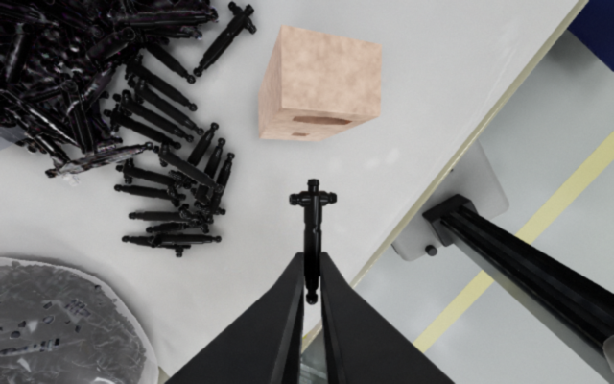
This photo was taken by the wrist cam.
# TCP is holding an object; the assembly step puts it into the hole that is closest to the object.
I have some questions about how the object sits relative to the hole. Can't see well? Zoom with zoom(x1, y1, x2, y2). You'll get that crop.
zoom(130, 70, 420, 360)
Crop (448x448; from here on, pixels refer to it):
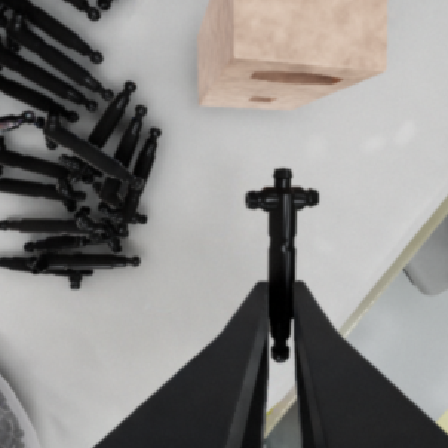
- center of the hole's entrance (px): x=296, y=78
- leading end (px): x=283, y=168
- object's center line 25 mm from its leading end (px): x=281, y=253
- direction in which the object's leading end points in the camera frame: [0.01, -0.99, -0.12]
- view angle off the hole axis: 77°
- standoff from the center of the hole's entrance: 0.025 m
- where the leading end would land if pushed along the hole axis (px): x=283, y=78
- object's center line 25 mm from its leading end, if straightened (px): x=282, y=255
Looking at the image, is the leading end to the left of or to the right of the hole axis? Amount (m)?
0.004 m left
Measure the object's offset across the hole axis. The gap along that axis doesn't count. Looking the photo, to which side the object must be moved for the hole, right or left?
Right
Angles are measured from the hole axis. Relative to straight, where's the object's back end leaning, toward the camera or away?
It's leaning away from the camera.
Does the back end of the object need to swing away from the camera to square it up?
No
